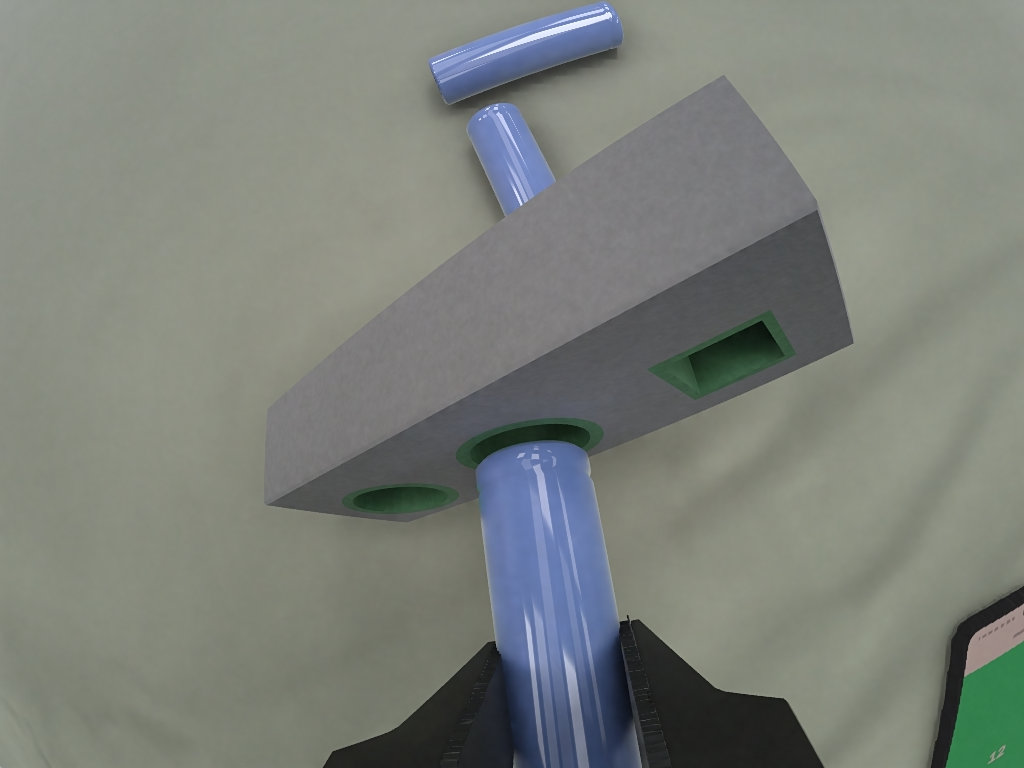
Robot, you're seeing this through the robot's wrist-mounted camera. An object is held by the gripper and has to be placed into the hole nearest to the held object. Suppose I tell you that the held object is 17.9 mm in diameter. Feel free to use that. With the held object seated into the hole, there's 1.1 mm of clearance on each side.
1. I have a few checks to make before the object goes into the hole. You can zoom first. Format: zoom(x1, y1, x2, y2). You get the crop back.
zoom(340, 288, 820, 768)
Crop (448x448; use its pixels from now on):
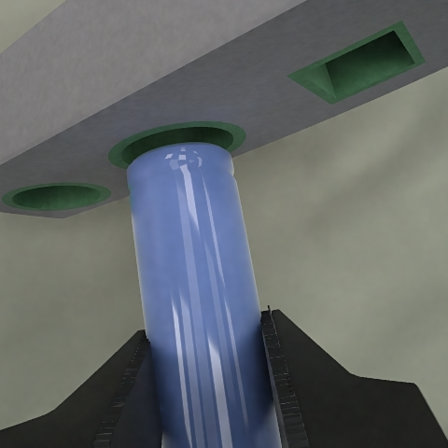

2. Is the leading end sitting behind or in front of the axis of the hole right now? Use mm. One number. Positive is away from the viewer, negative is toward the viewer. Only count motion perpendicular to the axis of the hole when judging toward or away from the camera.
-2.4

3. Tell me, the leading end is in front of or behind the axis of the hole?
In front

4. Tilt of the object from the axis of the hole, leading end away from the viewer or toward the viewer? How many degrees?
3° away

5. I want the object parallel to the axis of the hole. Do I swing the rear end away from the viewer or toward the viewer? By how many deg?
3° away

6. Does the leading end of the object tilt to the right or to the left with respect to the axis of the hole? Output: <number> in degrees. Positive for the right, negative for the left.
0

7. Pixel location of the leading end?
[178, 161]

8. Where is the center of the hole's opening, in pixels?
[177, 149]

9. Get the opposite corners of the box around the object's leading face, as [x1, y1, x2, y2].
[125, 139, 230, 179]

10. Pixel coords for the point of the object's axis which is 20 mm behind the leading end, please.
[196, 277]

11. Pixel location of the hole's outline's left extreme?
[121, 158]

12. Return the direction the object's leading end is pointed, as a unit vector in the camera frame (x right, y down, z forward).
[-0.13, -0.86, 0.49]

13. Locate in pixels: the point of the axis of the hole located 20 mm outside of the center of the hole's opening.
[196, 261]

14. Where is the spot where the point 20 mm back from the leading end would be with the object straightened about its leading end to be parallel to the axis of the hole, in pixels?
[197, 277]

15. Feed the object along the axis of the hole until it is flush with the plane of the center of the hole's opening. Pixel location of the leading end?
[175, 145]
